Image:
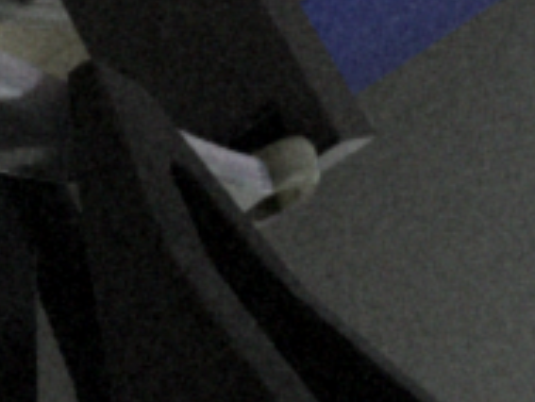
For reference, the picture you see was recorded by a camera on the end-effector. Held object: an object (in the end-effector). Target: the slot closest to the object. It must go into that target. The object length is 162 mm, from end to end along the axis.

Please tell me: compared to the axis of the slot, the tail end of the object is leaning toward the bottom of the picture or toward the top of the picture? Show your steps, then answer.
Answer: Leading end at (284, 196)
50 mm back along its center line: (166, 150)
If it were straight, that would be at (149, 227)
The difference has a component of 74.1 px toward the top of the picture
At about 6.54 px/mm, that's 74.1 / 6.54 = 11.3 mm
Its tail end leans asin(11.3 / 50) = 13° that way, so its leading end points toward the bottom of the picture
So: up

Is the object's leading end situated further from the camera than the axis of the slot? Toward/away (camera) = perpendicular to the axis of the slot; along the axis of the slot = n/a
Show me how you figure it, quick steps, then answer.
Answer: Leading end at (284, 196), slot at (237, 147)
Gap along the axis ≈ 6.6 mm
Pushed straight in, it lands at (297, 193)
Its miss has a component of 51.7 px nearer to the camera
Scale that way ≈ 4.31 px/mm
Offset = 51.7 / 4.31 = 12.0 mm
So: no

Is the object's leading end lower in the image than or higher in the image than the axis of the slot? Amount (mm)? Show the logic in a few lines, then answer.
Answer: Leading end at (284, 196), slot at (237, 147)
Gap along the axis ≈ 6.6 mm
Pushed straight in, it lands at (297, 193)
Its miss has a component of 55.5 px toward the bottom of the picture
Scale that way ≈ 4.77 px/mm
Offset = 55.5 / 4.77 = 11.6 mm
So: lower, 11.6 mm

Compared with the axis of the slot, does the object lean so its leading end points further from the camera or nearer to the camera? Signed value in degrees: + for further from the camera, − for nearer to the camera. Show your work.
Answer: Leading end at (284, 196)
50 mm back along its center line: (166, 150)
If it were straight, that would be at (149, 227)
The difference has a component of 23.4 px nearer to the camera
At about 5.52 px/mm, that's 23.4 / 5.52 = 4.2 mm
Its tail end leans asin(4.2 / 50) = 5° that way, so its leading end points further from the camera
So: 5

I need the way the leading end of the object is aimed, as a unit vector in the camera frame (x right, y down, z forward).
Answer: [0.40, 0.27, 0.88]
